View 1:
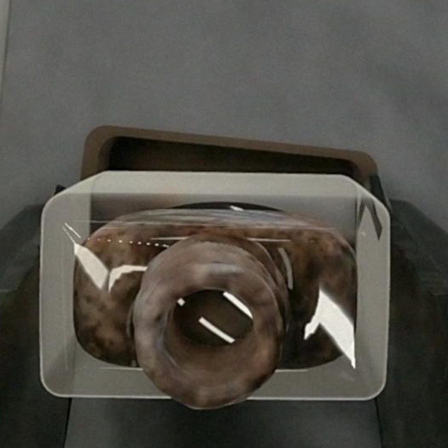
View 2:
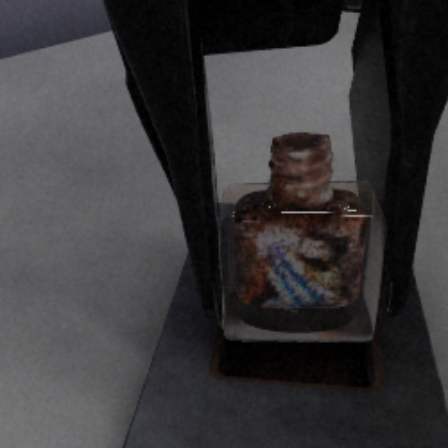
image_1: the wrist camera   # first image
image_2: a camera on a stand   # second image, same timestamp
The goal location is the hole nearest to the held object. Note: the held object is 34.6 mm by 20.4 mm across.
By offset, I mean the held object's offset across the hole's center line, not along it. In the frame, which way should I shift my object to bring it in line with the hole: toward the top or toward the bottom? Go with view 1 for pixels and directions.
top

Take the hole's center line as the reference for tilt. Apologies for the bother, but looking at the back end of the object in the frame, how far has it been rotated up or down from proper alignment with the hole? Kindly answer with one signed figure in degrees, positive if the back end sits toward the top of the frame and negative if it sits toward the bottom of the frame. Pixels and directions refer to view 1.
-2°

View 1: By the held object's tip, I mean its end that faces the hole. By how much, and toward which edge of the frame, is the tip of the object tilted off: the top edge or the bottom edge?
2° toward the top edge

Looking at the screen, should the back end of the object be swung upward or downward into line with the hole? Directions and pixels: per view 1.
upward

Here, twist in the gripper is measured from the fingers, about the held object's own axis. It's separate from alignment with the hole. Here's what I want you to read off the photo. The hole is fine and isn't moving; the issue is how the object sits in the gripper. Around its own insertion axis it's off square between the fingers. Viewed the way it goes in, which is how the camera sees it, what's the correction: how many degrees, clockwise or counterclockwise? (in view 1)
2 degrees counterclockwise

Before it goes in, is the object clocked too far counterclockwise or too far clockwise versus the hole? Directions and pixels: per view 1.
counterclockwise

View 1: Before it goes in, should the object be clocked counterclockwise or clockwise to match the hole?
clockwise
